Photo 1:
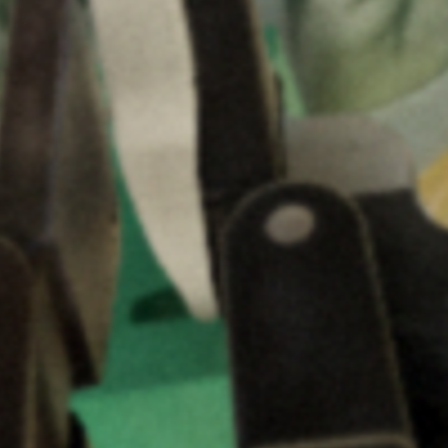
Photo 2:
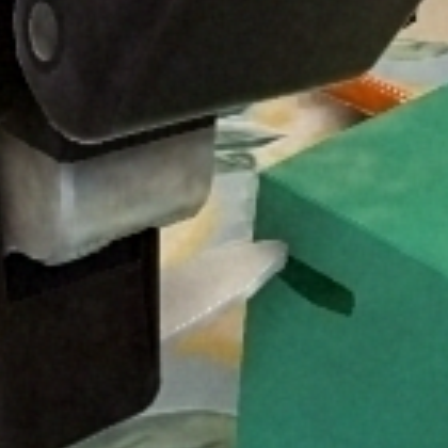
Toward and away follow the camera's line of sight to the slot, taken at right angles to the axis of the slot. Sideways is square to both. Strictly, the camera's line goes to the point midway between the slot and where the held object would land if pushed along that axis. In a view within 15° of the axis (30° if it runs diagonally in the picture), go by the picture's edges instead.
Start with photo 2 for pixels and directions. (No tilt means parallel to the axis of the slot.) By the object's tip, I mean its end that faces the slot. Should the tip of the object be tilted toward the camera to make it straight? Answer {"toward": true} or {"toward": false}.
{"toward": false}

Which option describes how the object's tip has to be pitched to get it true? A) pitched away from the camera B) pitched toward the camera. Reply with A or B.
A

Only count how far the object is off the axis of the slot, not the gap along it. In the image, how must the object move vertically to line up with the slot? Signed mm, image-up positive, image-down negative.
-6.3 mm

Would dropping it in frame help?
Yes

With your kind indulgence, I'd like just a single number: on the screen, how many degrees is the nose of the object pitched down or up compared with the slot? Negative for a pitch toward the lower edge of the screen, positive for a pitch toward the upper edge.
-3.4°

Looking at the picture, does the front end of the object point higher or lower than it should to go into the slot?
lower

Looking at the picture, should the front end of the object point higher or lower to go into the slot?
higher
